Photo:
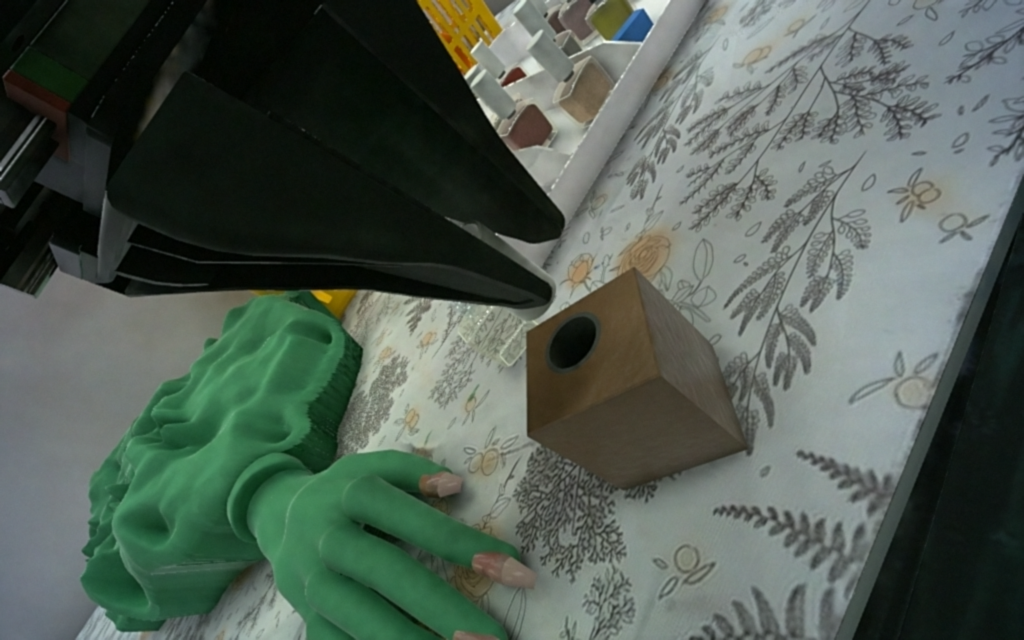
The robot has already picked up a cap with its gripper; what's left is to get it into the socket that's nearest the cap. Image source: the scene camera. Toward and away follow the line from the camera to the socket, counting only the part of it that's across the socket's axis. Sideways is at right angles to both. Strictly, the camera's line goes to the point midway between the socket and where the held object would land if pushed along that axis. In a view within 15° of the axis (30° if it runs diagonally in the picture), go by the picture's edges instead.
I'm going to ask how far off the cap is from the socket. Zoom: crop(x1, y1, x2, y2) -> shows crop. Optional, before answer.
crop(490, 270, 660, 440)
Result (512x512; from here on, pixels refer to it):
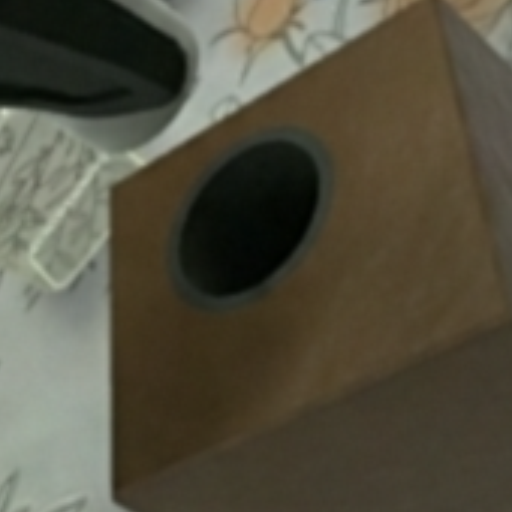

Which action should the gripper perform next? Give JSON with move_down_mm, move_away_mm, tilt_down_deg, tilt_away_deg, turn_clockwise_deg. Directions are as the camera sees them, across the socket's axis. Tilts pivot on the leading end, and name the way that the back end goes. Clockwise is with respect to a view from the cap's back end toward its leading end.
{"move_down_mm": 3.8, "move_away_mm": -5.6, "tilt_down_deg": -3, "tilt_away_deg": 6, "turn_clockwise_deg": 0}

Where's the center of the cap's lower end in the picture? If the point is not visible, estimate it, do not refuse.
(141, 86)

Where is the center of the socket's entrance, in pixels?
(246, 216)

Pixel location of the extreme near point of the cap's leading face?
(183, 116)

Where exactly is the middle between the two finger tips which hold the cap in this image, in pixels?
(66, 1)

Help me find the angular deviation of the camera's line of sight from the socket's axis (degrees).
51 deg

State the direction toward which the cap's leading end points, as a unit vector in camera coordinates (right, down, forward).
[0.68, 0.42, 0.61]

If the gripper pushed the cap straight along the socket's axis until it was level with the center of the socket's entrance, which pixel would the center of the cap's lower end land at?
(243, 166)

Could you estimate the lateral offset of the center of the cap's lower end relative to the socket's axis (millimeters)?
6.7 mm
